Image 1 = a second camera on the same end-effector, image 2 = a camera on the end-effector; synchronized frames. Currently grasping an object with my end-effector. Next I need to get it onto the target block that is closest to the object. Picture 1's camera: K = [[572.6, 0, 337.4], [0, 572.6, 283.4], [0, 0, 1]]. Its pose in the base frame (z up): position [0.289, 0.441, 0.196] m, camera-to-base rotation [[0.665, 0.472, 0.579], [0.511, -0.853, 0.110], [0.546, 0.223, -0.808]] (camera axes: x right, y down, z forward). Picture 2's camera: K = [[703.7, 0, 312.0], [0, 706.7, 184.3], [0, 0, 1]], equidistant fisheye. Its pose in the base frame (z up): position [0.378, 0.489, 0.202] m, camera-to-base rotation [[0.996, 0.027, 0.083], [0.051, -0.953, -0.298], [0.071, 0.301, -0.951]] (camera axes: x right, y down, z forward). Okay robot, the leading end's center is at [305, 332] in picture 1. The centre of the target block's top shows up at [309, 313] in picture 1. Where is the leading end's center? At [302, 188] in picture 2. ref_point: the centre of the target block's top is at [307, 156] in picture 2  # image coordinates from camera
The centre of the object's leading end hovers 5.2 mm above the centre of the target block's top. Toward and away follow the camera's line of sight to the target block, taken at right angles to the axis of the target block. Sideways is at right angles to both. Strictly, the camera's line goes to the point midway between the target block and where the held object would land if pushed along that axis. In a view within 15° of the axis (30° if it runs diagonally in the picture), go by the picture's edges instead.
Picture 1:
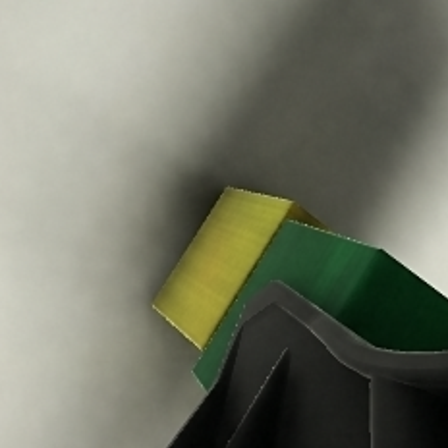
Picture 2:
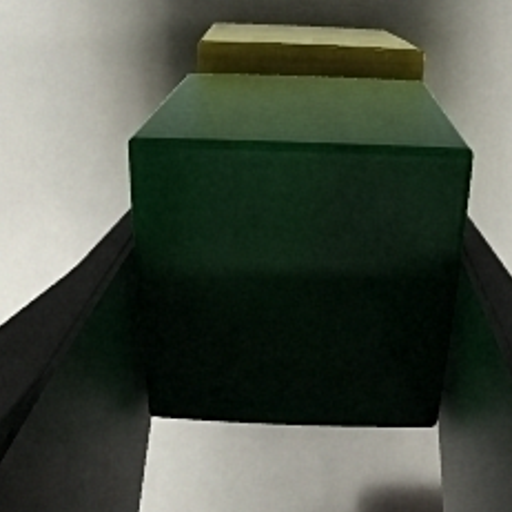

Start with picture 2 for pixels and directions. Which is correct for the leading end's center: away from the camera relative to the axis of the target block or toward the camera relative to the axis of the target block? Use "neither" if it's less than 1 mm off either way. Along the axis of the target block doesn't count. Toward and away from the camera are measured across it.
Away

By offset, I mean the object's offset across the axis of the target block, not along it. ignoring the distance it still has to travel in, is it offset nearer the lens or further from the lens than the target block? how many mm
further from the lens, 5 mm

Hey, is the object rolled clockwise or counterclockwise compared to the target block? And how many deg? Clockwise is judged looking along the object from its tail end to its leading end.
Counterclockwise, 1 deg

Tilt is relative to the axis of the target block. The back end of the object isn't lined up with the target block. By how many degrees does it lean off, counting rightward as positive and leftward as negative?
-5°

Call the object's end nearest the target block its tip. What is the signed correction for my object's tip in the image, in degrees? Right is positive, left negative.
-5°
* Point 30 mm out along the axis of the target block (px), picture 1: [366, 342]
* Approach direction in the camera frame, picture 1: [-0.55, -0.22, 0.81]
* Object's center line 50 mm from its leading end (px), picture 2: [295, 301]
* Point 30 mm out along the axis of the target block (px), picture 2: [317, 200]
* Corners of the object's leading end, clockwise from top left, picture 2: [187, 72], [425, 80], [406, 292], [192, 285]
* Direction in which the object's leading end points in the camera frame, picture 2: [0.01, -0.34, 0.94]
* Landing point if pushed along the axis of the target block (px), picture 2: [301, 181]
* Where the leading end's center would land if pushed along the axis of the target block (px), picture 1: [296, 327]
